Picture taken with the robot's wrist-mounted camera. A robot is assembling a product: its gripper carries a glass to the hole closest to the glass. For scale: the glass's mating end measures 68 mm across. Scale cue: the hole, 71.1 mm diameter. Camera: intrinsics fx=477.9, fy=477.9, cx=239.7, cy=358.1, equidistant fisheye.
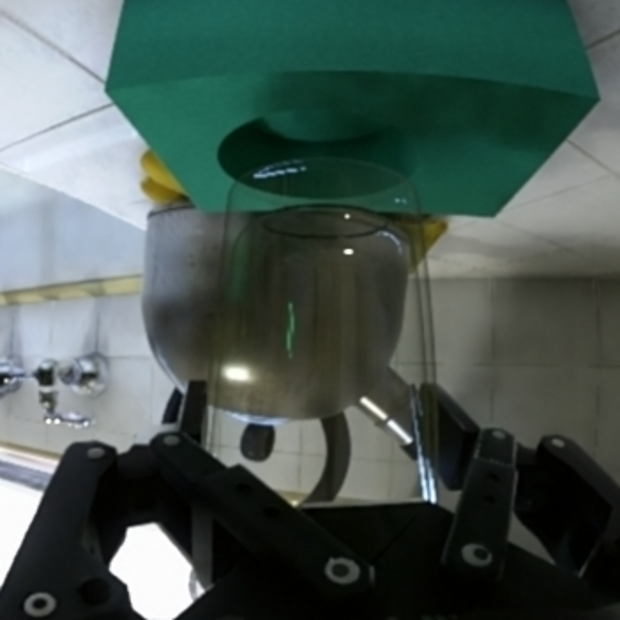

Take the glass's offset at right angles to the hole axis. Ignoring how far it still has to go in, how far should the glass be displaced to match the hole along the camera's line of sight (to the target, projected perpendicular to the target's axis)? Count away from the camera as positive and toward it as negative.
+3.6 mm
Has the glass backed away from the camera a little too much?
No
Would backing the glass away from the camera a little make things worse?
No
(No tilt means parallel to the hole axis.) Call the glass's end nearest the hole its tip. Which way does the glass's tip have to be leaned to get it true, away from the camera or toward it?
Away
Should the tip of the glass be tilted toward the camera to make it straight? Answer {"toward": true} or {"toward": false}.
{"toward": false}
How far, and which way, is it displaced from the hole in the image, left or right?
1.4 mm right
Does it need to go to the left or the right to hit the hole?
left
